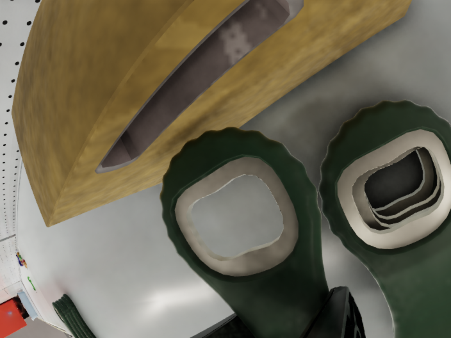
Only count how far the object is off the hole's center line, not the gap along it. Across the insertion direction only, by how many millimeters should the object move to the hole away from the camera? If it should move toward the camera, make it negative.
-22 mm
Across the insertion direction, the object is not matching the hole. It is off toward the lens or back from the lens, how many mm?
Back from the lens, 22 mm.
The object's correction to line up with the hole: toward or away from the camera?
Toward
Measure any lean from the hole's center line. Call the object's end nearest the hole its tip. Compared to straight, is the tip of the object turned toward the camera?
No
